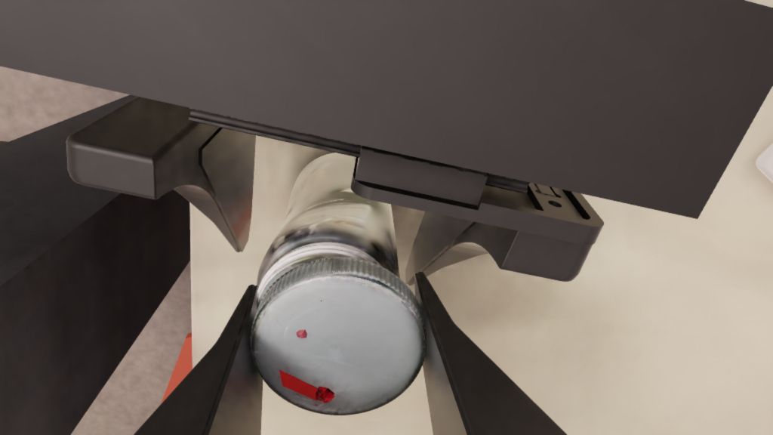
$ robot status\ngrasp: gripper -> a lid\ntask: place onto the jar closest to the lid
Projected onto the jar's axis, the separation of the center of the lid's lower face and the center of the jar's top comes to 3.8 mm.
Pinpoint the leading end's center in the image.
(340, 329)

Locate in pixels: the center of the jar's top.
(326, 318)

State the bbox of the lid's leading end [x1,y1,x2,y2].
[256, 255, 424, 394]

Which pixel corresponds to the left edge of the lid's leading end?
(255, 322)

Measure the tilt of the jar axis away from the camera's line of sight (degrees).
34°

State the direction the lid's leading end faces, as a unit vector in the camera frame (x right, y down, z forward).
[-0.03, -0.41, 0.91]

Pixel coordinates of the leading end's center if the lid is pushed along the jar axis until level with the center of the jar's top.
(341, 322)

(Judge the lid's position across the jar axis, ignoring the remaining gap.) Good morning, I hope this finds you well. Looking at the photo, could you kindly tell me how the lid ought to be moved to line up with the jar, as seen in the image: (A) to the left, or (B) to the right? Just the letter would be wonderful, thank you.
A

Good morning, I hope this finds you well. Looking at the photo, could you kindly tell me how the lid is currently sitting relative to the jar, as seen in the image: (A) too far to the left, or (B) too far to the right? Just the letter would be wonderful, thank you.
B

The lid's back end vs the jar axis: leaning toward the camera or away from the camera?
away

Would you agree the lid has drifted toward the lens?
No

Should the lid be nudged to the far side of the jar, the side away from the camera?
No

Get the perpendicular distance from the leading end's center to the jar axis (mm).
5.0 mm
